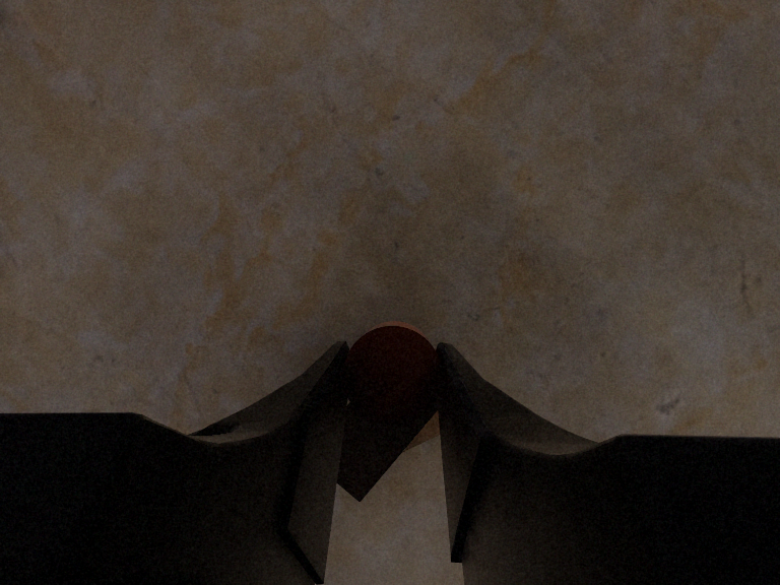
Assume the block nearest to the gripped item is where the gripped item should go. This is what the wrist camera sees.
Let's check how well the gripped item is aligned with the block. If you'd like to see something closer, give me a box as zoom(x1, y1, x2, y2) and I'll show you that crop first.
zoom(150, 125, 610, 585)
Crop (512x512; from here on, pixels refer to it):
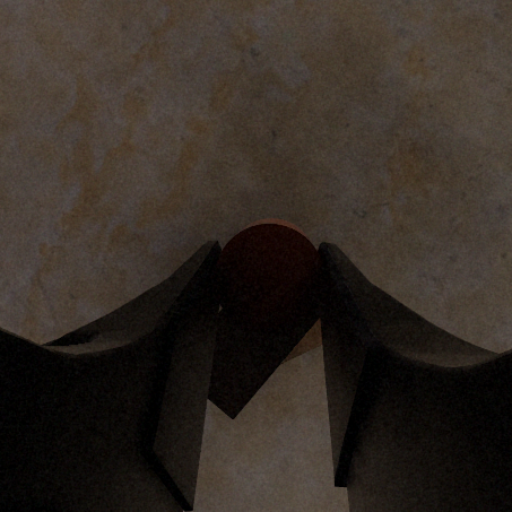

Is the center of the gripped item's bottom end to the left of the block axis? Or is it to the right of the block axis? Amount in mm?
Right, 7.7 mm

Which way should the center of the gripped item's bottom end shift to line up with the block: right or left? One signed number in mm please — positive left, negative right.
+7.7

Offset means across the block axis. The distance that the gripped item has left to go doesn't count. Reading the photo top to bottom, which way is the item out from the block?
Toward the top

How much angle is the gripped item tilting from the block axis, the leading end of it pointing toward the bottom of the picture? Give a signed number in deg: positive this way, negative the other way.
+2

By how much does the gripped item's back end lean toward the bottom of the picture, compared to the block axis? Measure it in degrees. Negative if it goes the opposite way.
-2

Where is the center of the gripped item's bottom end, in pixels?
(271, 263)

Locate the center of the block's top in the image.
(253, 334)

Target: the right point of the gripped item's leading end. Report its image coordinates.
(316, 263)

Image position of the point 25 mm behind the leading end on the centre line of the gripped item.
(269, 276)

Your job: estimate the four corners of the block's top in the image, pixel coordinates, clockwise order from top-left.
(273, 246), (336, 299), (233, 421), (171, 369)

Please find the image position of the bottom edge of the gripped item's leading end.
(271, 308)

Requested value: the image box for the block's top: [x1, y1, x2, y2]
[171, 246, 336, 421]

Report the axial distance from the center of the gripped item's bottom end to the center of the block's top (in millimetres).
19.4 mm

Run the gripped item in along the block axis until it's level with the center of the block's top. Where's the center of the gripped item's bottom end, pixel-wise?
(273, 253)

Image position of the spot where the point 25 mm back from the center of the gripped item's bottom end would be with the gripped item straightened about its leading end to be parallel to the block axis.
(267, 280)

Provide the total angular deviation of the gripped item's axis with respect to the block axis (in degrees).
3°
